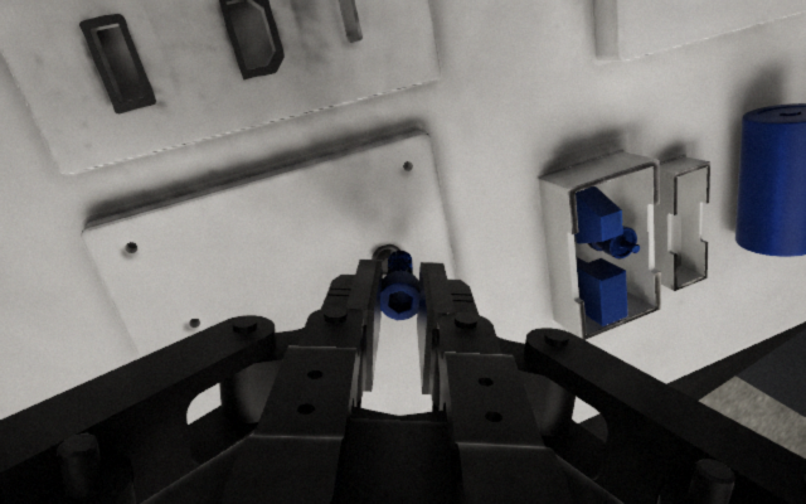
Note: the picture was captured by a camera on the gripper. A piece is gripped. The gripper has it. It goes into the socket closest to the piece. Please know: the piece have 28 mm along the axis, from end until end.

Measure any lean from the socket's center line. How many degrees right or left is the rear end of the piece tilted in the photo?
18° left.

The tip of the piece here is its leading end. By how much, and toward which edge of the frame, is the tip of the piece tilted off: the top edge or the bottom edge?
5° toward the top edge

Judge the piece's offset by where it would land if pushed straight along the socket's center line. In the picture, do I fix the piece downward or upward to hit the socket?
Fix it downward in the picture.

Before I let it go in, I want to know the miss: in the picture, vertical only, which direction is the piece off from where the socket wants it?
Up

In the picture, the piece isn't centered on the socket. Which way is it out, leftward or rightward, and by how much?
Rightward, 1.5 mm
